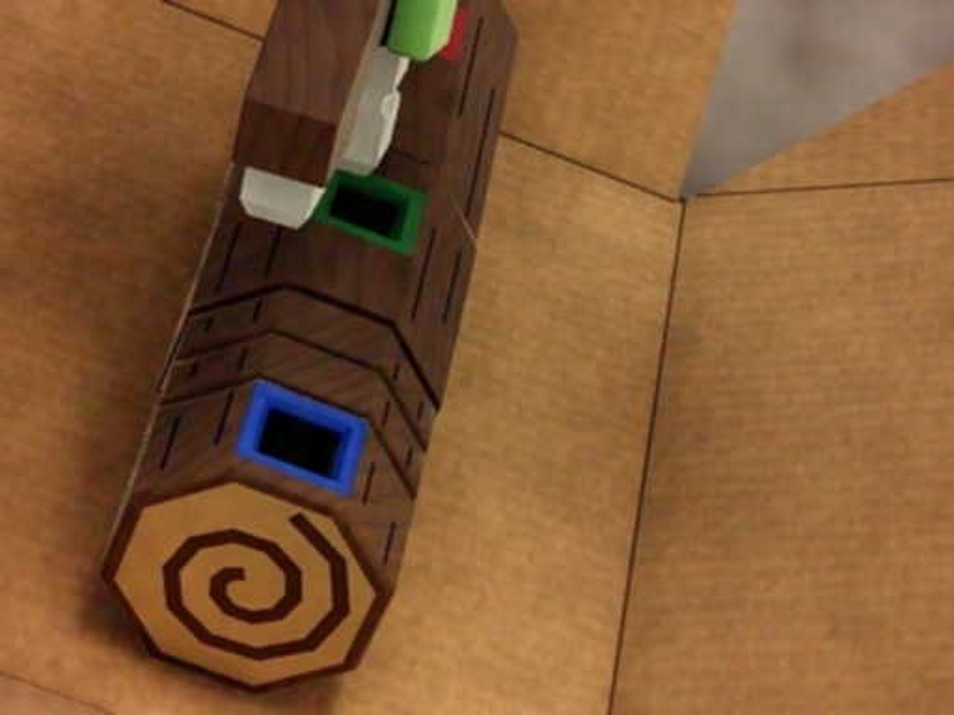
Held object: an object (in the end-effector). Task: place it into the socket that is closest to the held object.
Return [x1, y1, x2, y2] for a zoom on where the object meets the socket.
[180, 0, 560, 380]
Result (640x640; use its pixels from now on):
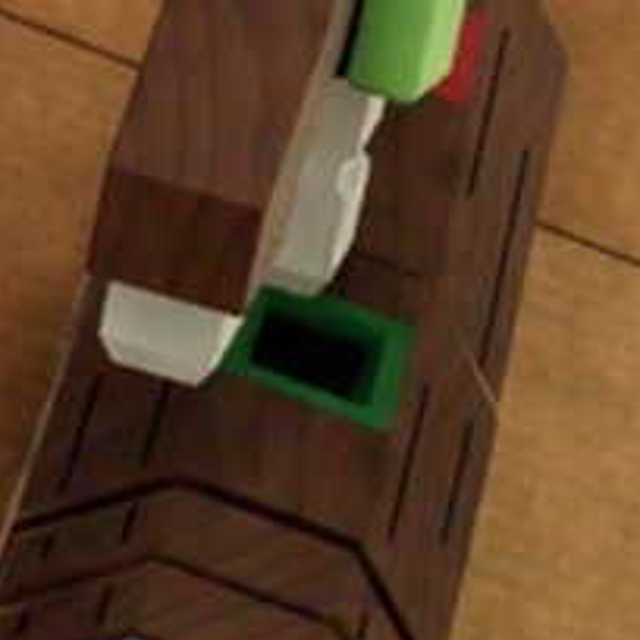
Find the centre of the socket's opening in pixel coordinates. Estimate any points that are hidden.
(314, 346)
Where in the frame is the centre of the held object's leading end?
(283, 272)
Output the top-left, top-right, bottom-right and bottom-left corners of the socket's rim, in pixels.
(265, 290), (381, 335), (363, 404), (245, 358)
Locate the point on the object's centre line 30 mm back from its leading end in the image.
(337, 32)
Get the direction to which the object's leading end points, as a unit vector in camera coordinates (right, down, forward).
[-0.21, 0.84, 0.49]
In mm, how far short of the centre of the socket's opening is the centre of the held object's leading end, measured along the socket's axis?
6.9 mm
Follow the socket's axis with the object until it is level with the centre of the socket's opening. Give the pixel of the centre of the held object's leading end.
(263, 319)
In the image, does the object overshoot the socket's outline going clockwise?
Yes.
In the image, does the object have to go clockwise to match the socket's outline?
No.
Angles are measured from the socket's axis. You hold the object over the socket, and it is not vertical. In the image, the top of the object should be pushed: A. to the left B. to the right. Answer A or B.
B
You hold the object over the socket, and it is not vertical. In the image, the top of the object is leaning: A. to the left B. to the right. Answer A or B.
A
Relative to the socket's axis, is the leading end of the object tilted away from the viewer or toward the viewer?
Toward
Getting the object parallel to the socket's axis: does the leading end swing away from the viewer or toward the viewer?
Away
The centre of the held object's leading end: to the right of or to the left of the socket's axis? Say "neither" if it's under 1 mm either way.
Left
